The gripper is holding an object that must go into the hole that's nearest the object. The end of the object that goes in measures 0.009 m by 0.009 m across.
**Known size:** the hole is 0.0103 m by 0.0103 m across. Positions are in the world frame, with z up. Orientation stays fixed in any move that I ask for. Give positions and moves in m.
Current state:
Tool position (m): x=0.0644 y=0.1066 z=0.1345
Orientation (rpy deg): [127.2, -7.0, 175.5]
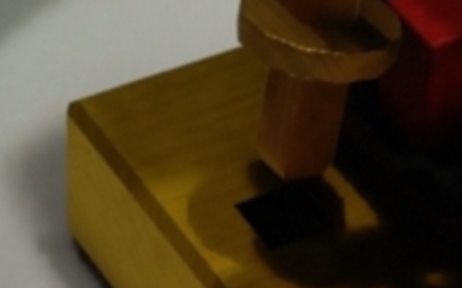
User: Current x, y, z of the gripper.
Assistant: x=0.0644 y=0.1066 z=0.1345
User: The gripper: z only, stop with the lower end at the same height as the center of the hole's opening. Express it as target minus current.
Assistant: x=0.0000 y=0.0000 z=-0.0118
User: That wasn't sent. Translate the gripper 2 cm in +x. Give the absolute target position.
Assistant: x=0.0844 y=0.1066 z=0.1345
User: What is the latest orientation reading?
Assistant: [127.2, -7.0, 175.5]
